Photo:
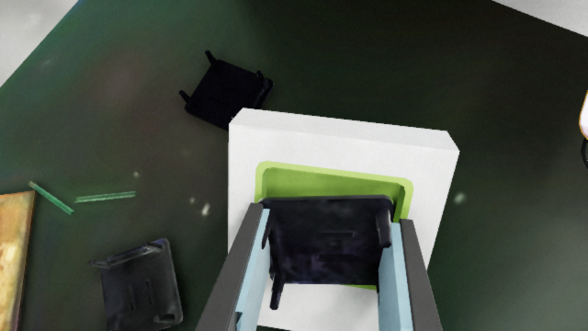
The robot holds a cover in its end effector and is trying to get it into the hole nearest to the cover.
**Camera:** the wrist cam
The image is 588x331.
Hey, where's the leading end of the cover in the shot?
(327, 240)
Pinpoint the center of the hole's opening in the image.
(326, 229)
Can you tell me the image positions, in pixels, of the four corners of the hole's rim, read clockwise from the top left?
(262, 165), (407, 184), (384, 287), (257, 268)
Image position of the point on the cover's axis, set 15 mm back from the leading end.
(325, 272)
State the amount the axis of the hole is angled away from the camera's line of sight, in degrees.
33.9°
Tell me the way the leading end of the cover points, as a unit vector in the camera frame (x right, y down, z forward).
[0.11, -0.54, 0.84]
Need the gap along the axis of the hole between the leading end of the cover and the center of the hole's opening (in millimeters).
5 mm
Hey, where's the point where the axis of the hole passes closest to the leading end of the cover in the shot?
(325, 238)
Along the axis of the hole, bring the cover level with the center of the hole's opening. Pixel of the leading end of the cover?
(328, 231)
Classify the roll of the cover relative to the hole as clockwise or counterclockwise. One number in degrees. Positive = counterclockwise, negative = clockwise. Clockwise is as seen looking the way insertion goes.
10.0
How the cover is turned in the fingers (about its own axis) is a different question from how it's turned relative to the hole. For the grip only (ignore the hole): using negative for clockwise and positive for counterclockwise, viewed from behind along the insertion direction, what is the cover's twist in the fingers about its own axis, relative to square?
8.8°
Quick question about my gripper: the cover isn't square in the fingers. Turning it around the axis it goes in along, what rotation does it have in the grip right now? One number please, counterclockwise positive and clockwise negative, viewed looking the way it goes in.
8.8°
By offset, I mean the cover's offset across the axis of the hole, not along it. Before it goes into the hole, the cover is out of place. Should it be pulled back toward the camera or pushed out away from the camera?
Pulled back
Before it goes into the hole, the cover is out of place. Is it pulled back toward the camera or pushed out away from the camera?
Pushed out
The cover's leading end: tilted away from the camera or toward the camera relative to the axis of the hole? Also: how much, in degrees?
Toward, 7.9°
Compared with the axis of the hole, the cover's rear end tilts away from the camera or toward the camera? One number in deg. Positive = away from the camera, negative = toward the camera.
7.9
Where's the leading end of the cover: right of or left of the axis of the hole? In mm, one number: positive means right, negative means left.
1
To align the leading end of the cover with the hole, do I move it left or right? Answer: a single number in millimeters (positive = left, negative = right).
1
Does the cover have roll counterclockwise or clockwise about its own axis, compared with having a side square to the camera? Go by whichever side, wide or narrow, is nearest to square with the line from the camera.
Counterclockwise
